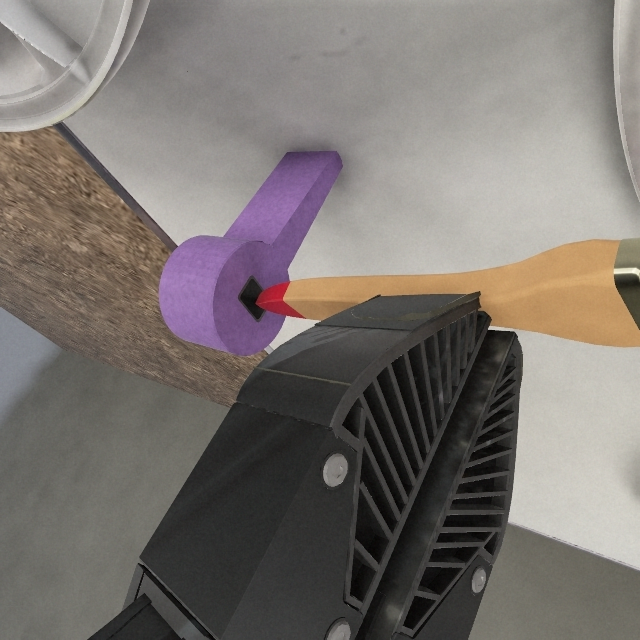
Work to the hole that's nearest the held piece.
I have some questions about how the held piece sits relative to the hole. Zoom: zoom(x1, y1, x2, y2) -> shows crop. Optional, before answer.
zoom(210, 210, 390, 390)
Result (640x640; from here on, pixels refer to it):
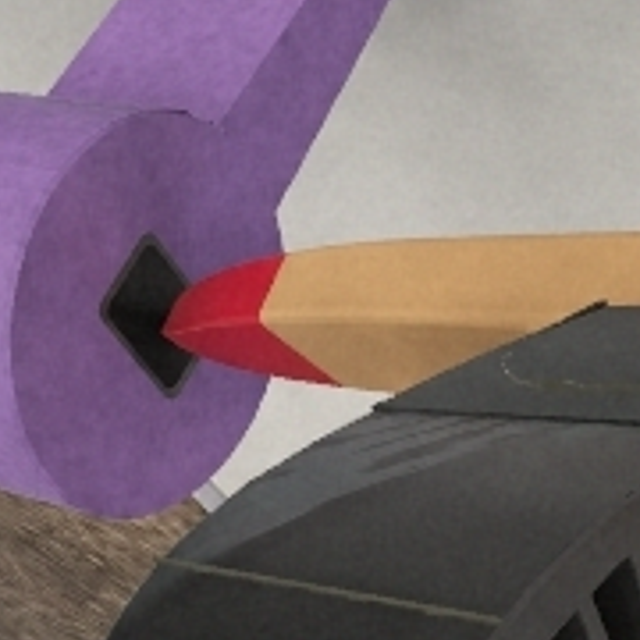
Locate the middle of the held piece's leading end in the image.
(180, 322)
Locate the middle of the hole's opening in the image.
(160, 317)
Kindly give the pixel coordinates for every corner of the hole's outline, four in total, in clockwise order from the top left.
(149, 238), (213, 322), (170, 394), (103, 312)
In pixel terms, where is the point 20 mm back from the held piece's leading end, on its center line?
(322, 321)
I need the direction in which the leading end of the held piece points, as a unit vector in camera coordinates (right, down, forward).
[-0.66, -0.02, 0.75]
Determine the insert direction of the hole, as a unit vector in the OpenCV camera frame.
[-0.82, -0.17, 0.54]
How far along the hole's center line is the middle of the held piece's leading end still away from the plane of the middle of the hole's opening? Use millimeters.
2.5 mm
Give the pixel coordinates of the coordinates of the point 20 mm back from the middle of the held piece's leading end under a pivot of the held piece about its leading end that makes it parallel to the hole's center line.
(363, 357)
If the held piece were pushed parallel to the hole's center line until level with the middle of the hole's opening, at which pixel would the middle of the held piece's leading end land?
(160, 318)
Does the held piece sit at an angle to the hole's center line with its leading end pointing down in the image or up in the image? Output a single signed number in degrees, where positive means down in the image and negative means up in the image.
6.4
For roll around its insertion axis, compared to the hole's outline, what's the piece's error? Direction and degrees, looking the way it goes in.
Counterclockwise 6.5°
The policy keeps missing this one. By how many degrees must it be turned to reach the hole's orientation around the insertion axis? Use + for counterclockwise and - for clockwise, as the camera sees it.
-6.5°
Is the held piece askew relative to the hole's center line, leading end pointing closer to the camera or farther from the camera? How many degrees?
16.0 deg farther
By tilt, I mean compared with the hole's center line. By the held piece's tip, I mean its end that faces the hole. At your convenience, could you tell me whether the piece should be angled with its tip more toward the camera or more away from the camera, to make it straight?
Toward
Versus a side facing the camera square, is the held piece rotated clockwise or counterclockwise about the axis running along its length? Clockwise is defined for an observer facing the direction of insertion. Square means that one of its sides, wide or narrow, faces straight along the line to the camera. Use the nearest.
clockwise
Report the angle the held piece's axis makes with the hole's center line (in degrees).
17.2
